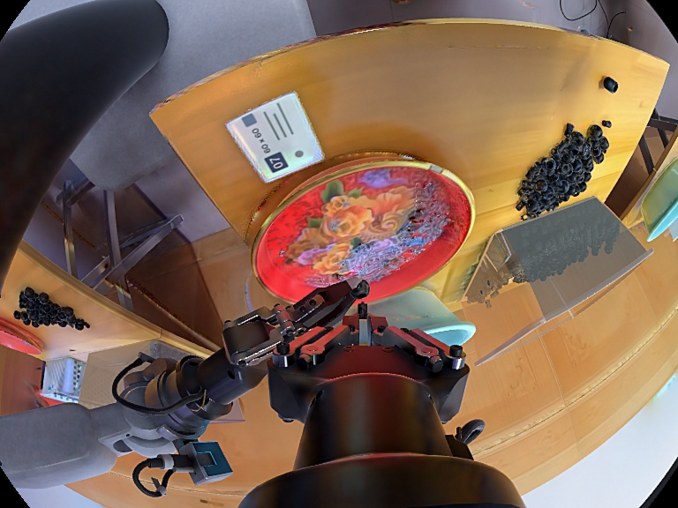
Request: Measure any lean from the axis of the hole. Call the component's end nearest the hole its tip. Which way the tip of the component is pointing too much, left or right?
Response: It points too much to the right.

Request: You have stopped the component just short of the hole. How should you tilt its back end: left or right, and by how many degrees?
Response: Right, 17°

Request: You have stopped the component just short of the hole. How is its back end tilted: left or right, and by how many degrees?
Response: Left, 17°

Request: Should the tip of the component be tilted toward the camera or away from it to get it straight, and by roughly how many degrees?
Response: Away from the camera, 14°
